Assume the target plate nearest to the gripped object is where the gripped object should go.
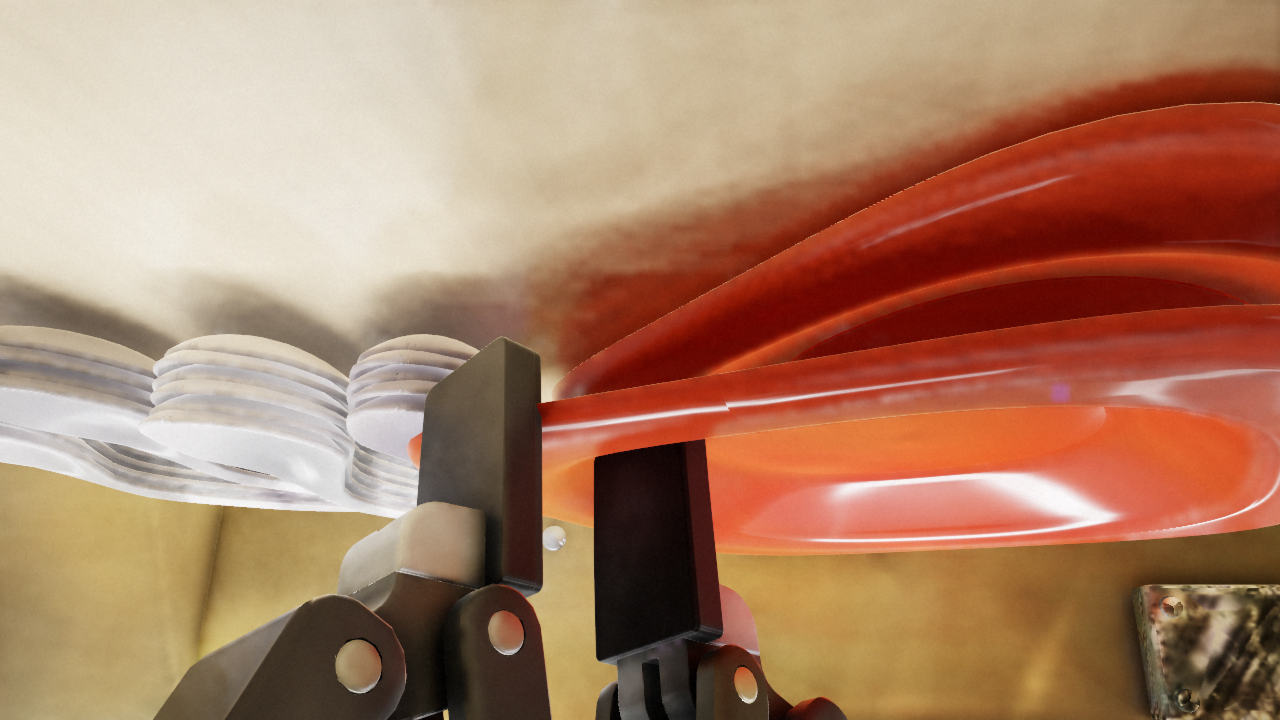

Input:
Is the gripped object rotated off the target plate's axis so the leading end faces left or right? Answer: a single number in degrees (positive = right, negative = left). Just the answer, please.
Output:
0

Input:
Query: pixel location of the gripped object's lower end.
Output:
(885, 426)

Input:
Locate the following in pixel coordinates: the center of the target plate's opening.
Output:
(1014, 409)

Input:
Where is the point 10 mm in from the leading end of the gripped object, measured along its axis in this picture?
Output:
(889, 476)

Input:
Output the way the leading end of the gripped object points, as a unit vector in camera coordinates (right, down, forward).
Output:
[0.02, -0.94, 0.33]

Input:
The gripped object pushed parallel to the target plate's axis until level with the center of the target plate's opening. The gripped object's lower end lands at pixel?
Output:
(884, 408)
